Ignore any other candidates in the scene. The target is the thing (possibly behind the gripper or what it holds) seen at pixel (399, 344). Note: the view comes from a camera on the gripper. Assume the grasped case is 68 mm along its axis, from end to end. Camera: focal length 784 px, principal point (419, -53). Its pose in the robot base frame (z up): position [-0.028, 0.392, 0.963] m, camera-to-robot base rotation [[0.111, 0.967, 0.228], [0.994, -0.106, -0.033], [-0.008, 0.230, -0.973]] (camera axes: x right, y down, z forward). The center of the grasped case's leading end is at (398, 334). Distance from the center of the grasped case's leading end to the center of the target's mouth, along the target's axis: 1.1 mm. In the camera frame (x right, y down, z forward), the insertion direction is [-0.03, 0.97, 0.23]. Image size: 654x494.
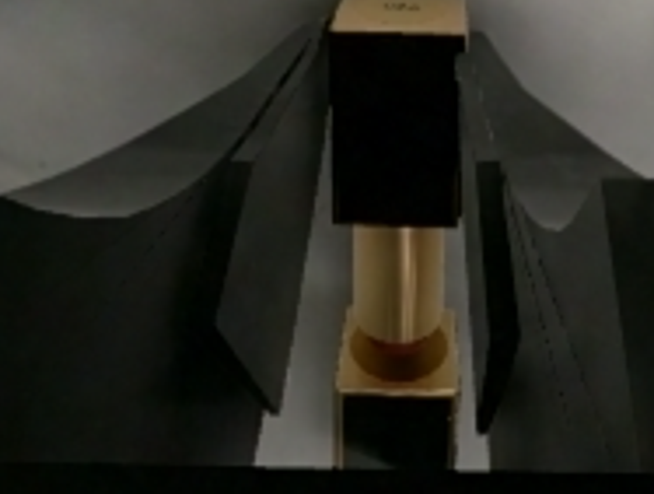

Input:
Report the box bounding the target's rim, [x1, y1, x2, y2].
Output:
[349, 311, 447, 382]
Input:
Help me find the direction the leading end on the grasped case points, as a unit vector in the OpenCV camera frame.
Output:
[-0.02, 0.97, 0.25]
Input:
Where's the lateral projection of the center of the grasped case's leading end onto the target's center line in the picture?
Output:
(399, 340)
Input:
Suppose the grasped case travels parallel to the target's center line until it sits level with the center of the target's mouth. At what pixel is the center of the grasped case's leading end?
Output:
(397, 338)
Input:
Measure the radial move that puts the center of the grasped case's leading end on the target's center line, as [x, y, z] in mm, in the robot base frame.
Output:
[0.0, 0.3, 1.6]
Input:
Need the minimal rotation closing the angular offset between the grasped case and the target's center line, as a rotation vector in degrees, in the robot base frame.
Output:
[0, -1, -1]
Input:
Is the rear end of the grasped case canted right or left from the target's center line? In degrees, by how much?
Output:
left, 1 degree
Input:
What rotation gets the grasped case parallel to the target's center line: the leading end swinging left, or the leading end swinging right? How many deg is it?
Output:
left, 1 degree
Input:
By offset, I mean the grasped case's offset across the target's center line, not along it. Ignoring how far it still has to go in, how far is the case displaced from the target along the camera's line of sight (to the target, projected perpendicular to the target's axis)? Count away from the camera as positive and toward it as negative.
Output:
+2 mm
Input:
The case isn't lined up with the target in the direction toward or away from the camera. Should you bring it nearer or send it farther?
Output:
Nearer
